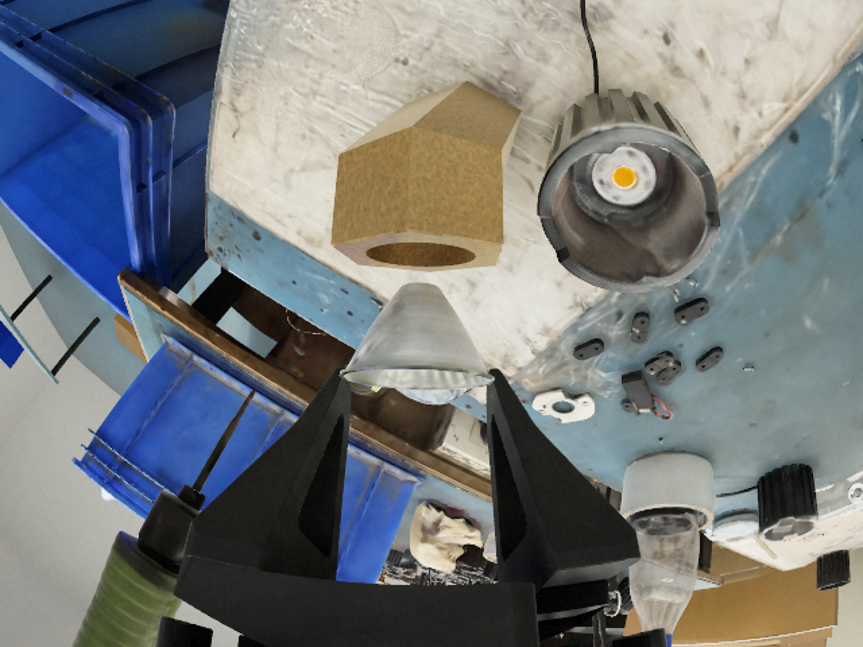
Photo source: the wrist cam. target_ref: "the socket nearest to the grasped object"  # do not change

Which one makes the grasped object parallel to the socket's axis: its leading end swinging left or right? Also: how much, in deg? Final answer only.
Left, 1°

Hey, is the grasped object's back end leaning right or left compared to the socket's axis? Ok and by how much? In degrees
Left, 1°

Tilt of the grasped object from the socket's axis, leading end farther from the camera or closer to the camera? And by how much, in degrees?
Farther, 12°

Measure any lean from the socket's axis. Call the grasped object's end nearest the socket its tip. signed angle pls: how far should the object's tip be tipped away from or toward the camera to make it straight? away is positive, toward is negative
-12°
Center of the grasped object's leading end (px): (420, 289)
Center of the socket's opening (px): (420, 256)
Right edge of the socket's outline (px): (475, 258)
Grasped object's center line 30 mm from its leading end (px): (416, 378)
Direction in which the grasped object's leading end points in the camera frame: [0.03, -0.96, 0.27]

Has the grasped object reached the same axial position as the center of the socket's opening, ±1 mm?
No
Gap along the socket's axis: 11.3 mm
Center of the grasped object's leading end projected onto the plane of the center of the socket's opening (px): (421, 257)
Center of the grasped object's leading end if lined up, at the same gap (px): (419, 288)
